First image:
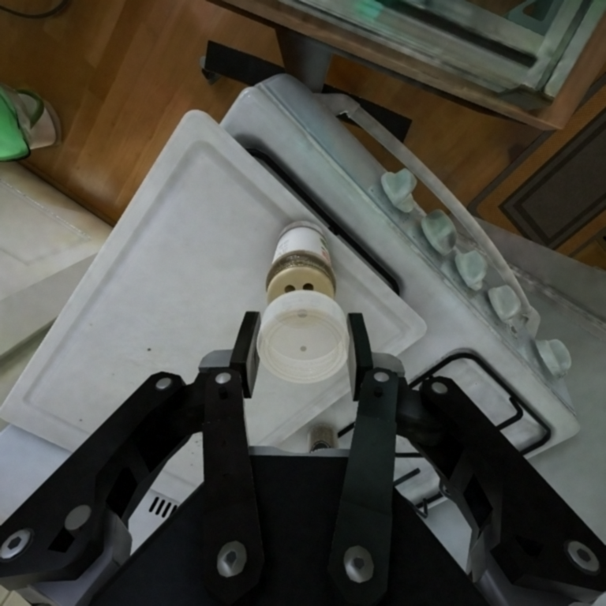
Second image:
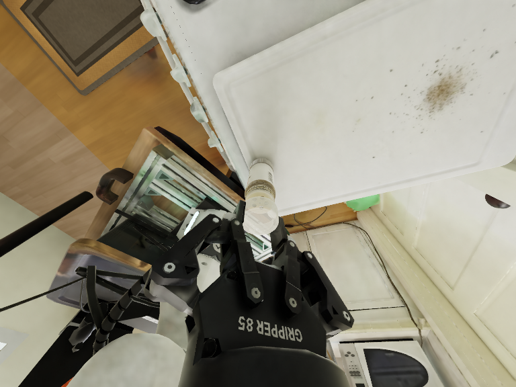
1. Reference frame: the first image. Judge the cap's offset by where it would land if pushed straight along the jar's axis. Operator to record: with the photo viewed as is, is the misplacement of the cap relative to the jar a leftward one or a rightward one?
Rightward
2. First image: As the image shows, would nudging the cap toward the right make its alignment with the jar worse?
Yes
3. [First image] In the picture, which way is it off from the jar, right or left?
right
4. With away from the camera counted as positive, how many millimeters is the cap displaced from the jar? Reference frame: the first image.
4 mm
